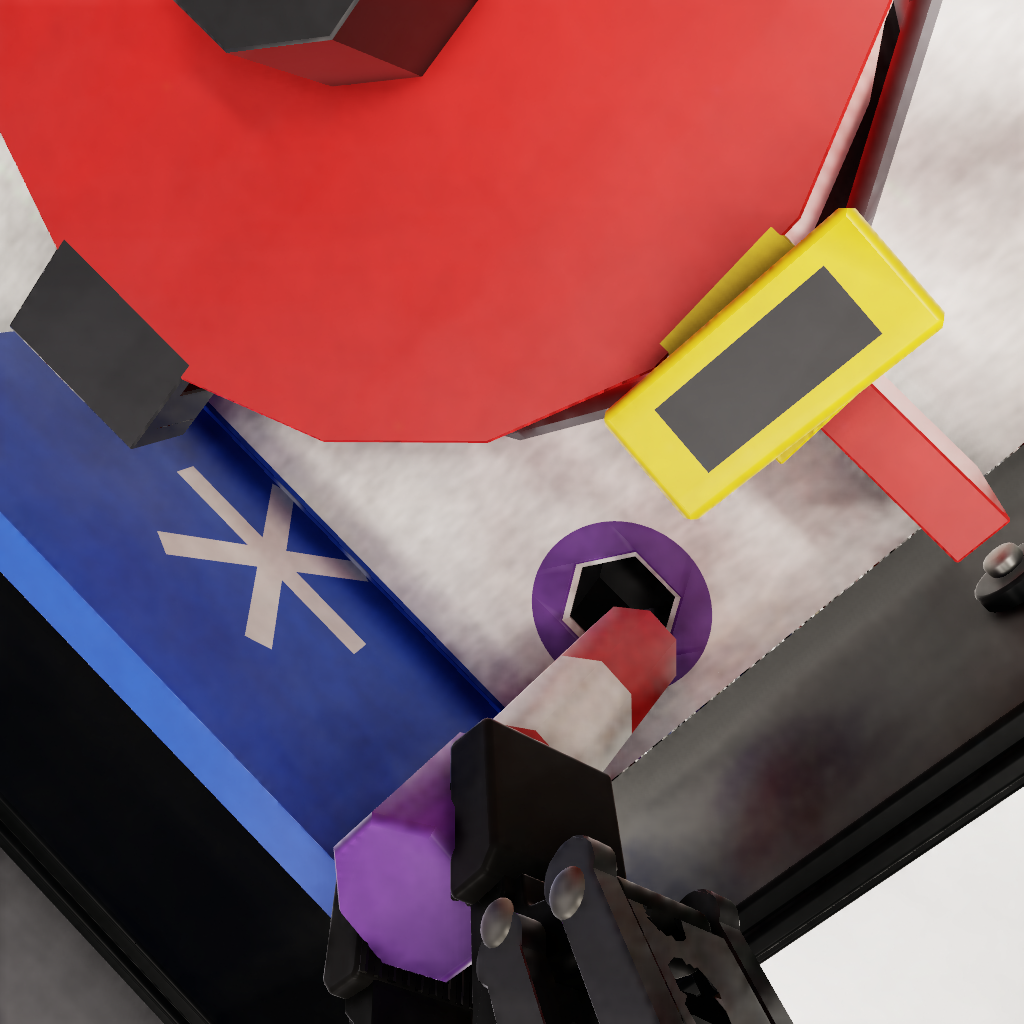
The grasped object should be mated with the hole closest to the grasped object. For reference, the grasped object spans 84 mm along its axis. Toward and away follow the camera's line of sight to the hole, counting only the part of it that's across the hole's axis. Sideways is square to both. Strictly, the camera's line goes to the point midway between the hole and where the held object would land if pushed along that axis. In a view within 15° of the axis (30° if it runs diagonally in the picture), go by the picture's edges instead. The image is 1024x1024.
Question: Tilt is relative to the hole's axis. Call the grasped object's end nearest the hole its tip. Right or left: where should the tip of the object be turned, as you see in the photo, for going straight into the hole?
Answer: left

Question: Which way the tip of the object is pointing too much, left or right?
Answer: It points too much to the right.

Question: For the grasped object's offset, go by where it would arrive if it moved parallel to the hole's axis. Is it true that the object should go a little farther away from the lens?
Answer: No

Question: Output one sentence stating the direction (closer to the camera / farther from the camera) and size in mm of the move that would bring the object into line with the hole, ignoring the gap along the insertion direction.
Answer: Move it 0.7 mm closer to the camera.

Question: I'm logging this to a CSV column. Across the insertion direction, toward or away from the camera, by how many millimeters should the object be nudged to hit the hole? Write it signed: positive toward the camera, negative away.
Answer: 0.7

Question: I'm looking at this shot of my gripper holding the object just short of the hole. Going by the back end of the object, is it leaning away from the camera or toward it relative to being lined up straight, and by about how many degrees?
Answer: Away from the camera, 4°

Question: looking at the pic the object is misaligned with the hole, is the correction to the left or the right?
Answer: to the left

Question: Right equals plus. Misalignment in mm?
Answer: 6.5 mm

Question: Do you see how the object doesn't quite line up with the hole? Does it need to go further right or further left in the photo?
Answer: It needs to go further left.
